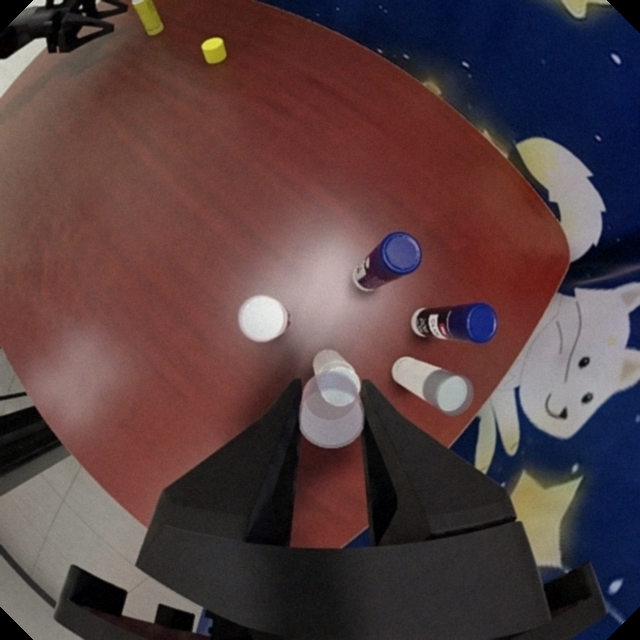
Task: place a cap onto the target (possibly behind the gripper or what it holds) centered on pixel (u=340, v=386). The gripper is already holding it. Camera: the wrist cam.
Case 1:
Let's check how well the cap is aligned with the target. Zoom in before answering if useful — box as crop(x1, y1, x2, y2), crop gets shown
crop(260, 320, 380, 440)
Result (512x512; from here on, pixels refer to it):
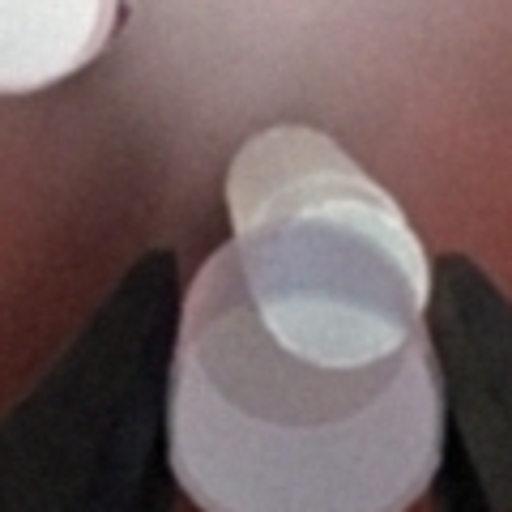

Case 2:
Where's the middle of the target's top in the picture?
(343, 285)

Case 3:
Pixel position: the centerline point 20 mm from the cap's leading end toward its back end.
(305, 406)

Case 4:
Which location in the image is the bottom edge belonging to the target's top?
(342, 368)

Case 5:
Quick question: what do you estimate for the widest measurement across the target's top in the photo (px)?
173 px

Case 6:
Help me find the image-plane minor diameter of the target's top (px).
164 px

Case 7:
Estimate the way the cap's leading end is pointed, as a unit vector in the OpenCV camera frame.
[0.02, -0.10, 1.00]

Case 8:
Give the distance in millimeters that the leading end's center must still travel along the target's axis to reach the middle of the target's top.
Can't tell exactly when looking along the axis: about 28 to 45 mm. A side view would settle it.

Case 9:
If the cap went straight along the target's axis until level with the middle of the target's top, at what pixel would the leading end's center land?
(281, 270)

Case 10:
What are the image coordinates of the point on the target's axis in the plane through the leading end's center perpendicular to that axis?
(377, 347)

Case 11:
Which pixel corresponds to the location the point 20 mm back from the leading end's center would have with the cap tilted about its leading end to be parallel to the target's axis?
(321, 386)

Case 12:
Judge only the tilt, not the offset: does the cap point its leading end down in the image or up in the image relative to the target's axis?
Up

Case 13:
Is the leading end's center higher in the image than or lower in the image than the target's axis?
Higher

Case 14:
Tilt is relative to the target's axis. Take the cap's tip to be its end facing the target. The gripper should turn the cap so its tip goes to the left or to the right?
So the tip goes to the left.

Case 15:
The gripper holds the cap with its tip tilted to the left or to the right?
The tip is tilted to the right.
